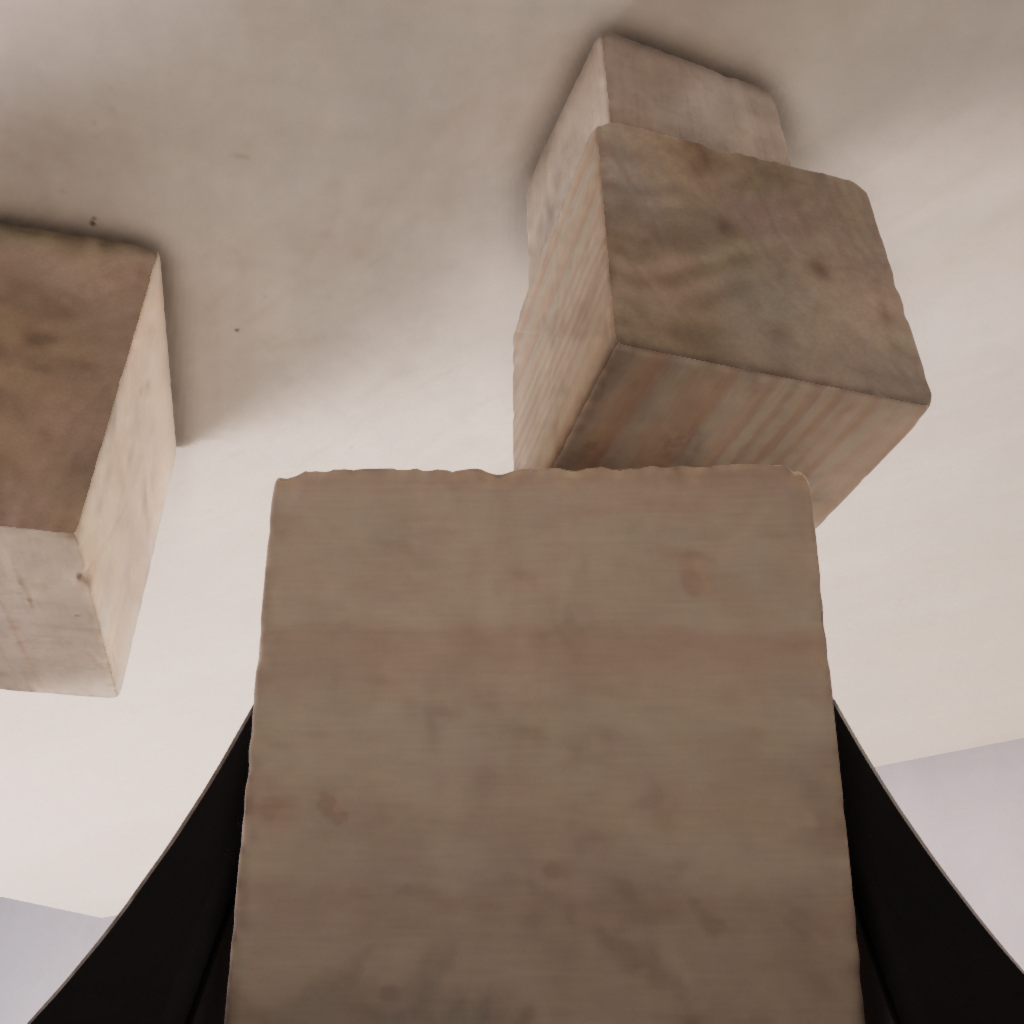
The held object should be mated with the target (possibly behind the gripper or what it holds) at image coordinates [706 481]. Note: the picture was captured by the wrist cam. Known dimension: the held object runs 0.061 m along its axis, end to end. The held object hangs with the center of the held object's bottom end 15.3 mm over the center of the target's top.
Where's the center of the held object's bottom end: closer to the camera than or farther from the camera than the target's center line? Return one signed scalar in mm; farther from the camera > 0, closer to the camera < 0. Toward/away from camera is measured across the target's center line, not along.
-10.0
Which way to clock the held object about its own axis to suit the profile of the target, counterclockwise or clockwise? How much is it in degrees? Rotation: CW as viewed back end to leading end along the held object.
clockwise, 17.7 deg
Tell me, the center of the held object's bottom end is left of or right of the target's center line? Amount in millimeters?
left, 25.1 mm
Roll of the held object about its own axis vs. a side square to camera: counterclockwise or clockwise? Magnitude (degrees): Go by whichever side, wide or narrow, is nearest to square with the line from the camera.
counterclockwise, 0.6 deg
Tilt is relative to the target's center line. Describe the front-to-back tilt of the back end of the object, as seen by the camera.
Leaning away from the camera
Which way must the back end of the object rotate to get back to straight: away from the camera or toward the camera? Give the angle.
Toward the camera, 15.0°
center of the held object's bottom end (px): (539, 543)
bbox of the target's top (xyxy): [512, 344, 940, 579]
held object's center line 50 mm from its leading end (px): (542, 927)
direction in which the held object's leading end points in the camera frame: [0.00, -0.95, 0.32]
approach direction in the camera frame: [0.00, -0.83, 0.56]
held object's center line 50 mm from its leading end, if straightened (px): (548, 919)
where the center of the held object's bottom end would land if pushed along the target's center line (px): (537, 457)
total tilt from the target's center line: 15.2 deg
